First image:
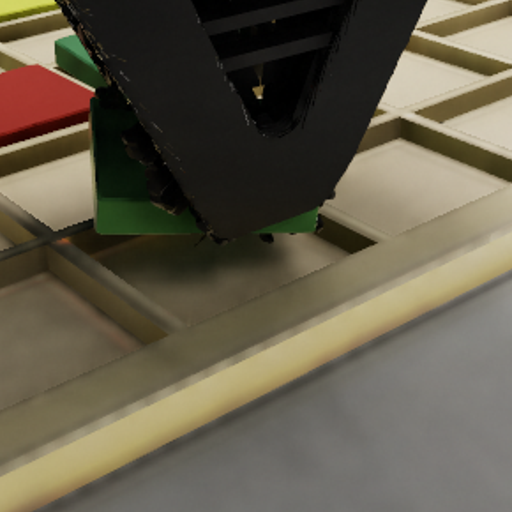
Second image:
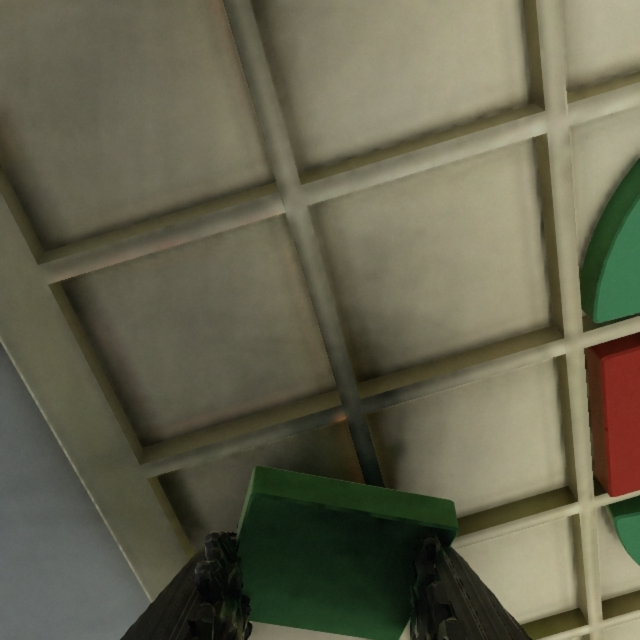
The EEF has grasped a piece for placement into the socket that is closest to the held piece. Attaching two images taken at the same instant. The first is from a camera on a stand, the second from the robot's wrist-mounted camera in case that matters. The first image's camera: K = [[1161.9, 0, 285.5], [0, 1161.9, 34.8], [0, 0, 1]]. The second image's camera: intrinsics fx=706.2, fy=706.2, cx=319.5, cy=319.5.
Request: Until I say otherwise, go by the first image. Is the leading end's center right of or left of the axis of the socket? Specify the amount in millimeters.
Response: Left, 2 mm
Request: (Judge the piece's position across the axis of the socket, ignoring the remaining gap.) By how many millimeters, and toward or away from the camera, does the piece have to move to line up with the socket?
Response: 7 mm toward the camera.
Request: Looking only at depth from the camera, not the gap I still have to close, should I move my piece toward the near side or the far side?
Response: Toward the near side.
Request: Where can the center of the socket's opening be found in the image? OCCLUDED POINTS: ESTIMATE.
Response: (219, 240)
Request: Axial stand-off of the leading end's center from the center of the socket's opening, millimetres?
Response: 6 mm
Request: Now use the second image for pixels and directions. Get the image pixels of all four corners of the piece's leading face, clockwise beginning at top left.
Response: (254, 463), (455, 499), (395, 613), (221, 586)
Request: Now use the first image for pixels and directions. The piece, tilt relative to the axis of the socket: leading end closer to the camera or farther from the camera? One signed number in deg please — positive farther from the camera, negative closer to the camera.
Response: +6
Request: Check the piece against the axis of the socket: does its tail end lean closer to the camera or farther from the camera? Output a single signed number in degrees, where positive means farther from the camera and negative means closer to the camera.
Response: -6
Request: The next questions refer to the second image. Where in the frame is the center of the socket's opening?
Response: (275, 520)
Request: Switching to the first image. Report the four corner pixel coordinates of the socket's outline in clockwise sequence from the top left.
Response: (63, 238), (242, 172), (379, 243), (188, 329)
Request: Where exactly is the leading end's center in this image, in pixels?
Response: (195, 177)
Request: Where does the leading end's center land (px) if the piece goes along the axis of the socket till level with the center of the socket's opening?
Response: (198, 217)
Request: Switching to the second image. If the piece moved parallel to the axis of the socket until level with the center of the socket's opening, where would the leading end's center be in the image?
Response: (325, 515)
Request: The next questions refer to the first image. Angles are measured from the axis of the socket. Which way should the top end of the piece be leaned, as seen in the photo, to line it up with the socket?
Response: Left
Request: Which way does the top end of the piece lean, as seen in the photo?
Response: Right
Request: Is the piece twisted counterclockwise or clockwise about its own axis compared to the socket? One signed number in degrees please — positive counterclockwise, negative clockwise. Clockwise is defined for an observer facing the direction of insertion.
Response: -28
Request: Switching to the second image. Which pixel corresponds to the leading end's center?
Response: (331, 545)
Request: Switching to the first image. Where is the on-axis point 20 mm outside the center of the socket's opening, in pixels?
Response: (208, 87)
